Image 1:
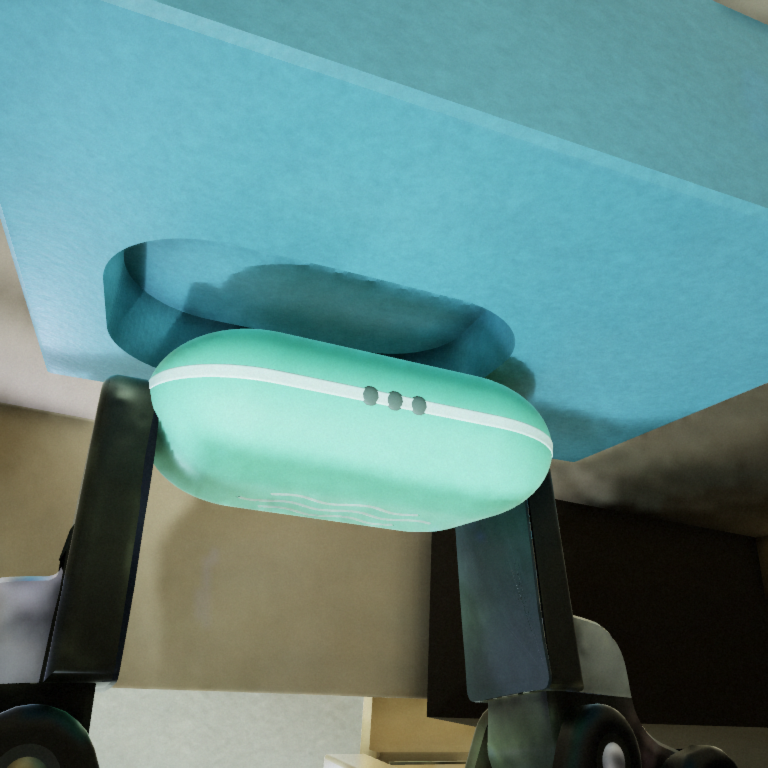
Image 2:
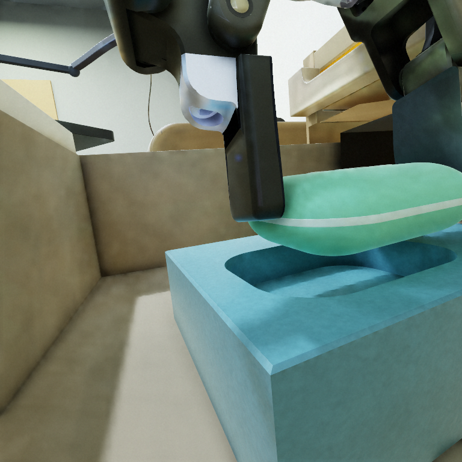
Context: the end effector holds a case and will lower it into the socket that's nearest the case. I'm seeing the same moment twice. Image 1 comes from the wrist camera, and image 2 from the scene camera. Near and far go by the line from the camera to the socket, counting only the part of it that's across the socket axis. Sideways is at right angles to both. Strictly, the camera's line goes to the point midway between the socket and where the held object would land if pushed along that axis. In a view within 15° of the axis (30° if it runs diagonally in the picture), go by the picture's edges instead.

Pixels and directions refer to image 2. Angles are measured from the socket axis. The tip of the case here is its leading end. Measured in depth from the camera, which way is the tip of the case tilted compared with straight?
Away from the camera
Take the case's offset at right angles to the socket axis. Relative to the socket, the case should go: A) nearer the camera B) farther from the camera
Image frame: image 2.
A
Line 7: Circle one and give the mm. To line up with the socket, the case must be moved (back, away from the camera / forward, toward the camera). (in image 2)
Forward, toward the camera, 5.0 mm
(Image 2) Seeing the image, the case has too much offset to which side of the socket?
The right
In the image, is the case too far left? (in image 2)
No
